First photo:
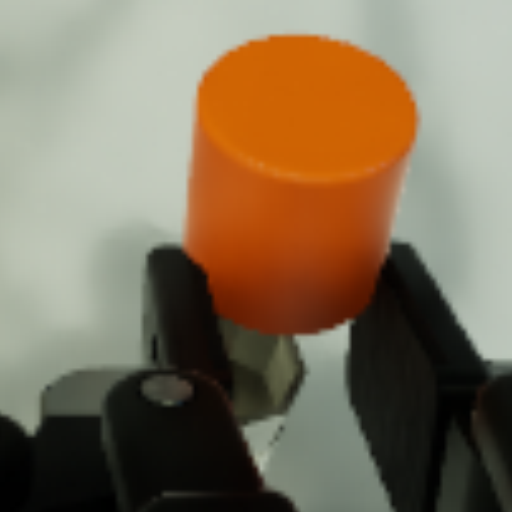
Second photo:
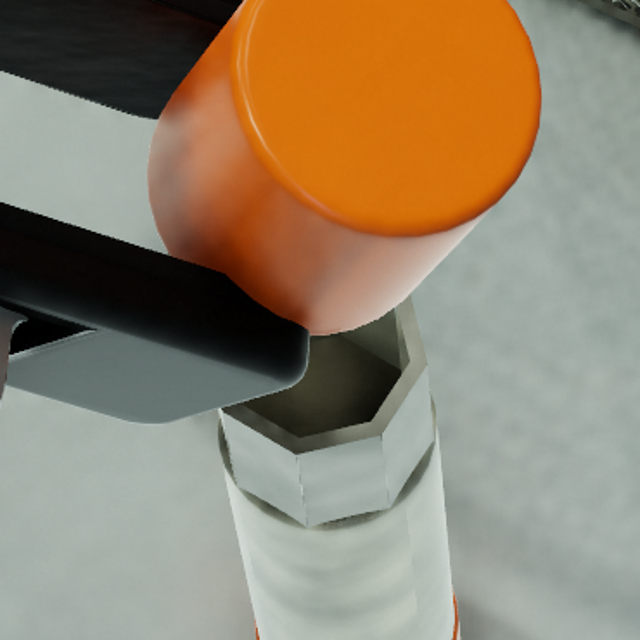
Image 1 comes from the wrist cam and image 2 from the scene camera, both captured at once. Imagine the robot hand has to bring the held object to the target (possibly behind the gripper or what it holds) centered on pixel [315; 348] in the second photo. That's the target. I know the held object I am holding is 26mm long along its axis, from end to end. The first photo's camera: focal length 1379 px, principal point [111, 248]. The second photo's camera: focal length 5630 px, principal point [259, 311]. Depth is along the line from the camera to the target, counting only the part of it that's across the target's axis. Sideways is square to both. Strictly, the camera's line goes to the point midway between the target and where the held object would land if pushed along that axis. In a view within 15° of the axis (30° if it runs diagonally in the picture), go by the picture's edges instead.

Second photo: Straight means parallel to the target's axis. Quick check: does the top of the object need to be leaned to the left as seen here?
Yes.
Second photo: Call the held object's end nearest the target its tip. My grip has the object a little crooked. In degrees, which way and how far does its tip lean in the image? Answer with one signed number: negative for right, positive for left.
18°
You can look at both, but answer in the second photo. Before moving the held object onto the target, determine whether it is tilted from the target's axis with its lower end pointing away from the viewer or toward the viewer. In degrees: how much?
away, 3°
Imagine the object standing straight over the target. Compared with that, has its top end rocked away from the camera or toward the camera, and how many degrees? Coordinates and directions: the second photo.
Toward the camera, 3 degrees.
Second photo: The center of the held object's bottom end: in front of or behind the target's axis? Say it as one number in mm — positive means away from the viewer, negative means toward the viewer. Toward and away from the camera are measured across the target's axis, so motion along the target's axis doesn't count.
0
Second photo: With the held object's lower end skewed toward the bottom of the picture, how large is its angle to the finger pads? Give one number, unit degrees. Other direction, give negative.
1
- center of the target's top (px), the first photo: [243, 364]
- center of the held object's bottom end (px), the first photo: [280, 263]
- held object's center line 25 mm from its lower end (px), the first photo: [305, 110]
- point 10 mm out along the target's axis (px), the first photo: [251, 340]
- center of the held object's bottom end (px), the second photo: [292, 192]
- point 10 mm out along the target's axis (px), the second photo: [310, 309]
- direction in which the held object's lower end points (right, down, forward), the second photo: [-0.27, 0.30, 0.91]
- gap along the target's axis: 38 mm
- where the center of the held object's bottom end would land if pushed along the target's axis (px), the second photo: [312, 349]
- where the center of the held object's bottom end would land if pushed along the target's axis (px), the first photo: [244, 365]
